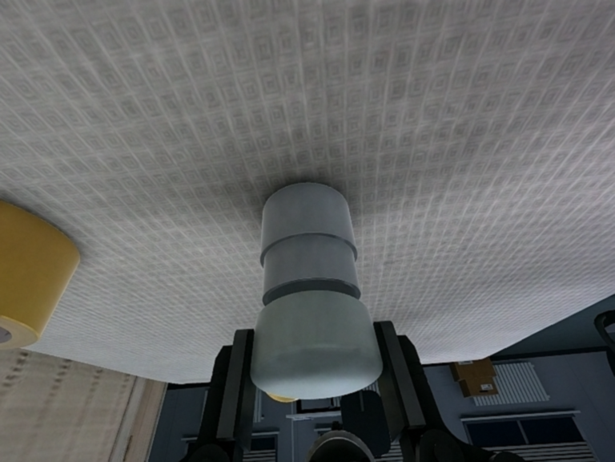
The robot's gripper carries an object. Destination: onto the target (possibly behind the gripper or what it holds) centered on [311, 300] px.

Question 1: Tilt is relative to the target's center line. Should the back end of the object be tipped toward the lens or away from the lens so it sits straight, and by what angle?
Away from the lens, 12°
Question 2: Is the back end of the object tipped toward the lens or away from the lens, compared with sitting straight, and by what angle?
Toward the lens, 12°
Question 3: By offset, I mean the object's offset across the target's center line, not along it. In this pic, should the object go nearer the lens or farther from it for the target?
Nearer
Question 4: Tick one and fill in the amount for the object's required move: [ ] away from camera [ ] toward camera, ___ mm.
Toward camera, 5 mm
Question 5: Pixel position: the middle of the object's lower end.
(313,324)
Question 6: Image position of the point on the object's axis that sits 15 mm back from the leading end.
(315,358)
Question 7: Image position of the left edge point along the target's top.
(262,303)
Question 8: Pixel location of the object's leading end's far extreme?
(315,350)
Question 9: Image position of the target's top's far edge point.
(312,316)
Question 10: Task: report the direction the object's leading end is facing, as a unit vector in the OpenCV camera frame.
[-0.05, -0.66, 0.75]
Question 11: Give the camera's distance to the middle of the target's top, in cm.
12.6 cm
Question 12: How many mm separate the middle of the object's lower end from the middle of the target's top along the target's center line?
10 mm
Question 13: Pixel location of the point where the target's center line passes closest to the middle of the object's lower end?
(313,321)
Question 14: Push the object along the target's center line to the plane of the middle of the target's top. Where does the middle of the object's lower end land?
(312,304)
